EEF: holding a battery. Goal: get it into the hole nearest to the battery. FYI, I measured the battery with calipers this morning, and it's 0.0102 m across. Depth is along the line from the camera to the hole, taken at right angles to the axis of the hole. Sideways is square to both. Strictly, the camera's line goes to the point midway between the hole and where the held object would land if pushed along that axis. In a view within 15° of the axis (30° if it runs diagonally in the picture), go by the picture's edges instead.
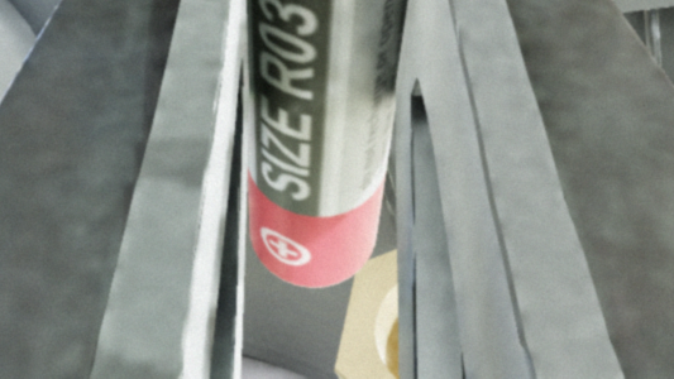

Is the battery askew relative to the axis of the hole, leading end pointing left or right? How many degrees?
14° left

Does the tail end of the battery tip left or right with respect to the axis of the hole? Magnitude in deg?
14° right

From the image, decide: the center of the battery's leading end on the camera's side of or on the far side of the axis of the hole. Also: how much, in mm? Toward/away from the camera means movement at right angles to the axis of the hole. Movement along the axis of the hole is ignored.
2 mm to the camera's side

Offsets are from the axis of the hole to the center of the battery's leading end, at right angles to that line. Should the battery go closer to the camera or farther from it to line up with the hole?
Farther

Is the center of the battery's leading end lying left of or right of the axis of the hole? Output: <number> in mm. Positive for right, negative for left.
-7

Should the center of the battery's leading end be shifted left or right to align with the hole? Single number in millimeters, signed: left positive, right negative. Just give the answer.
-7

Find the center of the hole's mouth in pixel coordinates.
x=439, y=328

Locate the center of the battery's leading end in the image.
x=312, y=237

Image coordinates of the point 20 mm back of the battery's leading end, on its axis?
x=319, y=108

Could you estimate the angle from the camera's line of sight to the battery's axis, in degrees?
26

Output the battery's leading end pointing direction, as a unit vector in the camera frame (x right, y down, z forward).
[0.02, 0.59, 0.81]

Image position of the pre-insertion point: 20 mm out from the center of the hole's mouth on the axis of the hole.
x=404, y=249

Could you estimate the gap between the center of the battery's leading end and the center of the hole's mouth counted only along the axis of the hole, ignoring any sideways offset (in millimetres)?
33

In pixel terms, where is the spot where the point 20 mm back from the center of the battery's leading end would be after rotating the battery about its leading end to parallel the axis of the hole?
x=242, y=116

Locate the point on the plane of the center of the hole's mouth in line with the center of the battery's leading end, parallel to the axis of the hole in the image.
x=390, y=373
